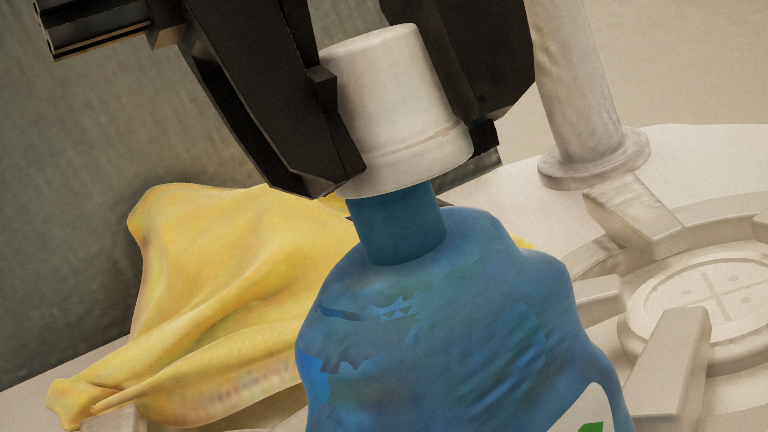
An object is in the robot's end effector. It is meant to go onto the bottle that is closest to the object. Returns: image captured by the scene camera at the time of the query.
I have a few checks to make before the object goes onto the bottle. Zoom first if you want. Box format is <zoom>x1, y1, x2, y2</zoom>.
<zoom>290, 0, 570, 280</zoom>
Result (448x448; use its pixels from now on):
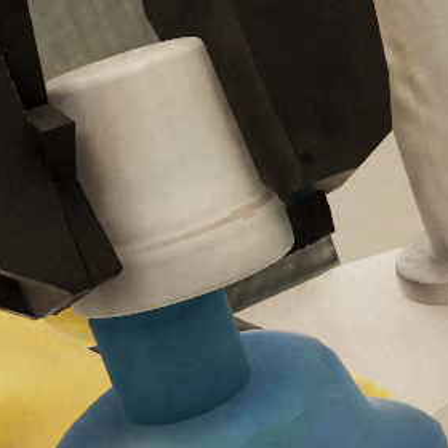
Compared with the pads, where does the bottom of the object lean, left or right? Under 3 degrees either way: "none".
none
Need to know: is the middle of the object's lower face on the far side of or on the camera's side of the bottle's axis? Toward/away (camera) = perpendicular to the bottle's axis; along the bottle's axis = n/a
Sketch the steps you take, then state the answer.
Bottom at (184, 277), bottle at (152, 294)
Gap along the axis ≈ 3.5 mm
Pushed straight on, it lands at (194, 306)
Its miss has a component of 25.3 px towards the camera
Scale that way ≈ 3.35 px/mm
Offset = 25.3 / 3.35 = 7.6 mm
Answer: camera's side
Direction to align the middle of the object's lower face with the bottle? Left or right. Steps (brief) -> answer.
Bottom at (184, 277), bottle at (152, 294)
Gap along the axis ≈ 3.5 mm
Pushed straight on, it lands at (194, 306)
Its miss has a component of 36.2 px right
Scale that way ≈ 9.17 px/mm
Offset = 36.2 / 9.17 = 3.9 mm
Answer: left
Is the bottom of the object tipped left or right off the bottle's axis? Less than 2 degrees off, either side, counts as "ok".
ok
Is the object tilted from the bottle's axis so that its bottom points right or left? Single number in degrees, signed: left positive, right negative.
1
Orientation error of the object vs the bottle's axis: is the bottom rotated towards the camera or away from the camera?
towards
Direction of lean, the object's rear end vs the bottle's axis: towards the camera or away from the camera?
away
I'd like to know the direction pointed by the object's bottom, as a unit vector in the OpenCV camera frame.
[0.31, 0.93, 0.21]
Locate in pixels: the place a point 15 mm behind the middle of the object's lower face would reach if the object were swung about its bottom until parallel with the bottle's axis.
(140, 151)
